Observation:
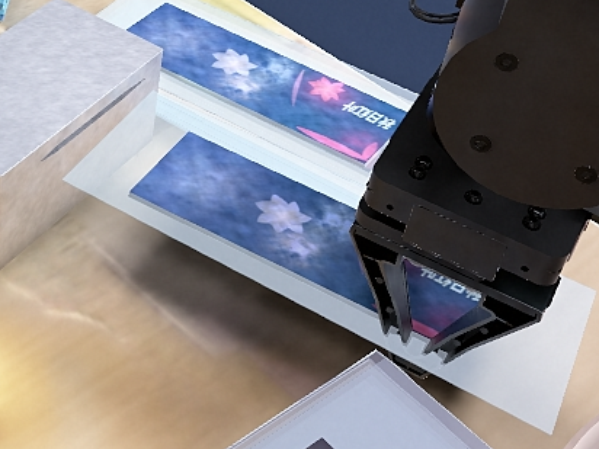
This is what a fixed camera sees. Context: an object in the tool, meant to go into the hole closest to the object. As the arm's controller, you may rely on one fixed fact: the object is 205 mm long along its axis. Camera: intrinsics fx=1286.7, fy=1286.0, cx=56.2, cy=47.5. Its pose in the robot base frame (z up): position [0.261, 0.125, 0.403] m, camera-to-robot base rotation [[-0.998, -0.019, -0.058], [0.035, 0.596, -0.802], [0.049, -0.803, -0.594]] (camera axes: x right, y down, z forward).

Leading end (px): (108, 132)
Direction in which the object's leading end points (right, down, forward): [-0.83, -0.39, 0.39]
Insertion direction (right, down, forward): [-0.78, -0.40, 0.48]
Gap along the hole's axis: 10 mm
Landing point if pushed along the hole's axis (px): (90, 122)

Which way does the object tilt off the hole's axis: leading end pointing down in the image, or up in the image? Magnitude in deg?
Down, 2°

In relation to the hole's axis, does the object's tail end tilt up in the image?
Yes

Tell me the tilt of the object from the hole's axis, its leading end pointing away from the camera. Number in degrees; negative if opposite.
-5

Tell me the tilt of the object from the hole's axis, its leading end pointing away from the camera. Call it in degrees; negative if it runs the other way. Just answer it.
-5

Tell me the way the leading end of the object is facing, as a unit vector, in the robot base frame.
[0.82, -0.58, 0.04]

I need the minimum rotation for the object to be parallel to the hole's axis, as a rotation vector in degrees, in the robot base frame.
[1, 2, -5]

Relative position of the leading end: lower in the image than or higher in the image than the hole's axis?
Lower

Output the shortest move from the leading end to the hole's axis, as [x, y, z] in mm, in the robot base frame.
[-2.2, -2.6, 0.5]
